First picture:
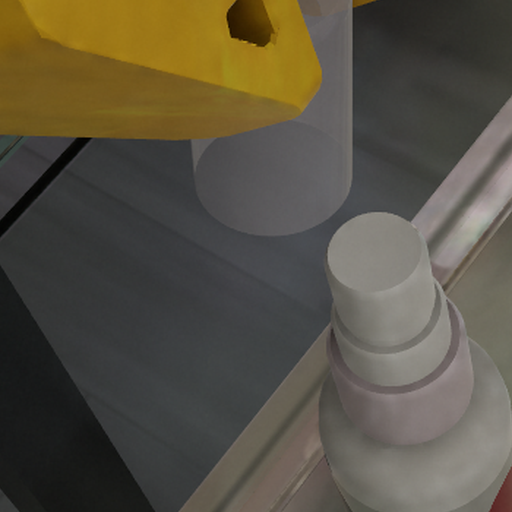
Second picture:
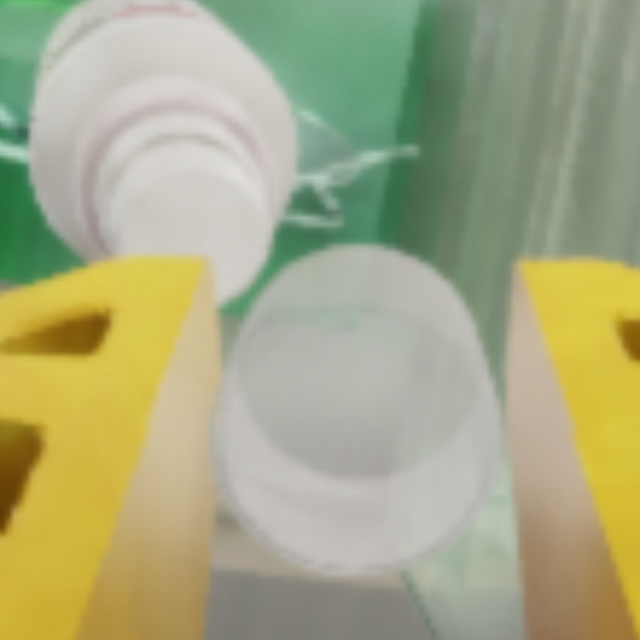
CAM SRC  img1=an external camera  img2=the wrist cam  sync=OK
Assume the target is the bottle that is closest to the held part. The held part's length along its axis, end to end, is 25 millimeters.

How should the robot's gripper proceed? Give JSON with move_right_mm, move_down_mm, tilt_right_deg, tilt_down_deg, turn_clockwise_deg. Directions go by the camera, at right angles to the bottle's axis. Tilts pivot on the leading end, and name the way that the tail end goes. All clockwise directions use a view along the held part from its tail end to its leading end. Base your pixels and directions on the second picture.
{"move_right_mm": -9.6, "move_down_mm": -3.9, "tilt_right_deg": 9, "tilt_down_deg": 5, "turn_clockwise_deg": 0}
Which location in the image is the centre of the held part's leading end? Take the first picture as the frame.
(273, 175)
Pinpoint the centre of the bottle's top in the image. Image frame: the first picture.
(374, 250)
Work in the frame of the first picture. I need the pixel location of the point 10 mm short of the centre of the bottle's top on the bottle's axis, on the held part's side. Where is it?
(364, 203)
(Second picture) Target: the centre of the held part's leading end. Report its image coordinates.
(358, 363)
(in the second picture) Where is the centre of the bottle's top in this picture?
(193, 238)
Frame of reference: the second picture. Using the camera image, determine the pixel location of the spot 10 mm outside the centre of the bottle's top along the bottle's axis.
(200, 263)
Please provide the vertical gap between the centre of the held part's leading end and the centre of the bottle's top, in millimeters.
25.9
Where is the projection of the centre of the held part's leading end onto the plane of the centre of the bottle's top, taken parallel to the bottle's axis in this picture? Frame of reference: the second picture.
(311, 282)
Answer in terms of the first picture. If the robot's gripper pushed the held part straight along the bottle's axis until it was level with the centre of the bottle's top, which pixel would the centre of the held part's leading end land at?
(311, 304)
